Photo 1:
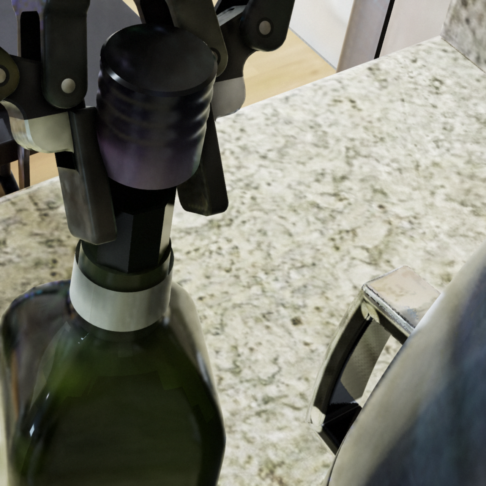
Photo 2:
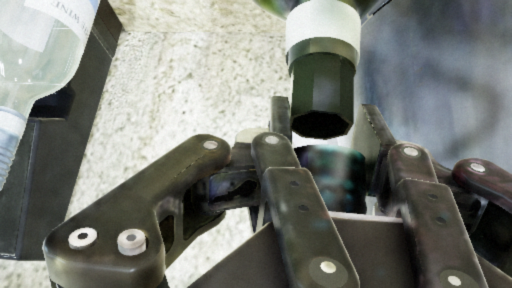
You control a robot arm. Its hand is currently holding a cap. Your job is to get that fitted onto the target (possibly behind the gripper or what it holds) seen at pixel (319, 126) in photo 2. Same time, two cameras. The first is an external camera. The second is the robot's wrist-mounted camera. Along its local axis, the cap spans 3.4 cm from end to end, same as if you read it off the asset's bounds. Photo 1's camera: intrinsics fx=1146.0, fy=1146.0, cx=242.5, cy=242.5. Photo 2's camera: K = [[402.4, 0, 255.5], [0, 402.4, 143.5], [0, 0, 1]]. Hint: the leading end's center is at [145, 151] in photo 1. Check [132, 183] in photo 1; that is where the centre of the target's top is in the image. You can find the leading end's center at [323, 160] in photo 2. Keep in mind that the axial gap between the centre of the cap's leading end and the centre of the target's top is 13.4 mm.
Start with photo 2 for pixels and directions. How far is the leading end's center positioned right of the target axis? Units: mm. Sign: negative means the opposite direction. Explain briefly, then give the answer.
Leading end at [323, 160], target at [319, 126]
Gap along the axis ≈ 13.4 mm
Pushed straight on, it lands at [324, 128]
Its miss has a component of 4.8 px right
Scale that way ≈ 2.59 px/mm
Offset = 4.8 / 2.59 = 1.9 mm
Final answer: 1.9
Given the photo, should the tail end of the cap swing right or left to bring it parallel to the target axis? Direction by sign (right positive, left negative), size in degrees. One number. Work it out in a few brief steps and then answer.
Leading end at [323, 160]
10 mm back along its center line: [322, 185]
If it were straight, that would be at [322, 185]
The difference has a component of 0.4 px right
At about 2.75 px/mm, that's 0.4 / 2.75 = 0.1 mm
Its tail end leans asin(0.1 / 10) = 1° that way, so its leading end points left
Final answer: -1
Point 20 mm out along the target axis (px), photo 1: [137, 131]
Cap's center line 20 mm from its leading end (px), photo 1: [153, 97]
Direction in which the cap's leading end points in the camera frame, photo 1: [-0.16, 0.68, 0.71]
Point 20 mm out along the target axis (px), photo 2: [317, 174]
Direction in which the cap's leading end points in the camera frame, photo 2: [0.08, -0.92, 0.39]
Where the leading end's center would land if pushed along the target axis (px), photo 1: [142, 186]
